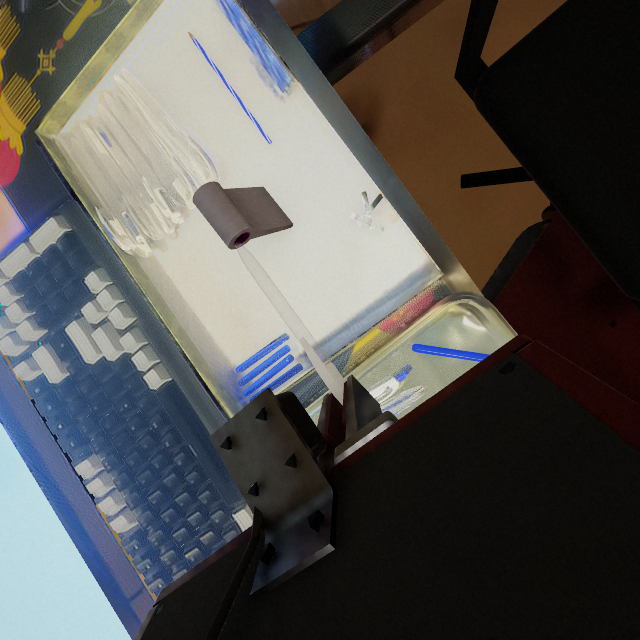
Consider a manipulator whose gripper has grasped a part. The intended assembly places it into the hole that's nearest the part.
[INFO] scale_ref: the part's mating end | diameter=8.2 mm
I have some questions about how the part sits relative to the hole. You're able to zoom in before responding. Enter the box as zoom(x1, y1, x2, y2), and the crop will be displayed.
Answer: zoom(200, 190, 300, 290)
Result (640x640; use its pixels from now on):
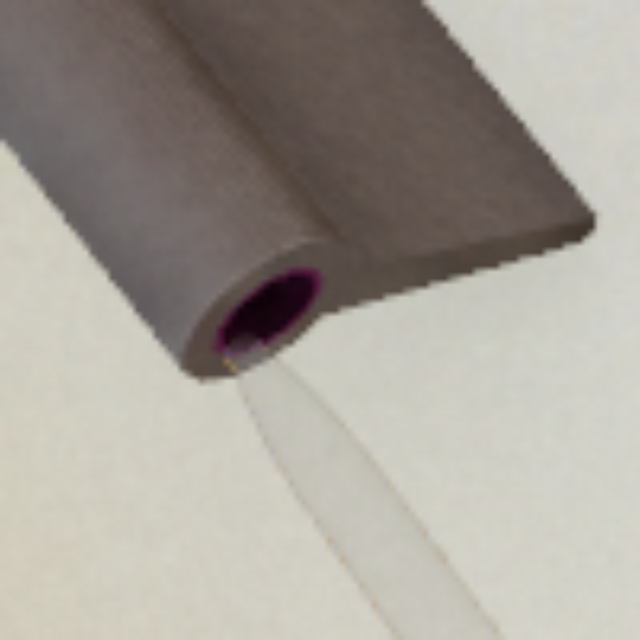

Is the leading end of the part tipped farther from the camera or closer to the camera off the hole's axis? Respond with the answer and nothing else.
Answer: farther

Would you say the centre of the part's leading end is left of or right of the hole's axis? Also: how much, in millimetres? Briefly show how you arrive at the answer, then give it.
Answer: Leading end at (240, 346), hole at (268, 312)
Gap along the axis ≈ 2.5 mm
Pushed straight in, it lands at (226, 328)
Its miss has a component of 43.7 px left
Scale that way ≈ 9.61 px/mm
Offset = 43.7 / 9.61 = 4.5 mm
Answer: left, 4.5 mm

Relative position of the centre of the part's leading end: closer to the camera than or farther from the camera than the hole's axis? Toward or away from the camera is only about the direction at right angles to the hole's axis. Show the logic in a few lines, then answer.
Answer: Leading end at (240, 346), hole at (268, 312)
Gap along the axis ≈ 2.5 mm
Pushed straight in, it lands at (226, 328)
Its miss has a component of 13.1 px closer to the camera
Scale that way ≈ 3.91 px/mm
Offset = 13.1 / 3.91 = 3.4 mm
Answer: closer

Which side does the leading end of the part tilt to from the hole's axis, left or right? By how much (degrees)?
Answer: right, 2°
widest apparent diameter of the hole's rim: 112 px
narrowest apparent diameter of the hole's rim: 45 px
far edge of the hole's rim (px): (282, 330)
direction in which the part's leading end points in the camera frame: [-0.58, -0.77, 0.26]
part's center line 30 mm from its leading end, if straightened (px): (415, 571)
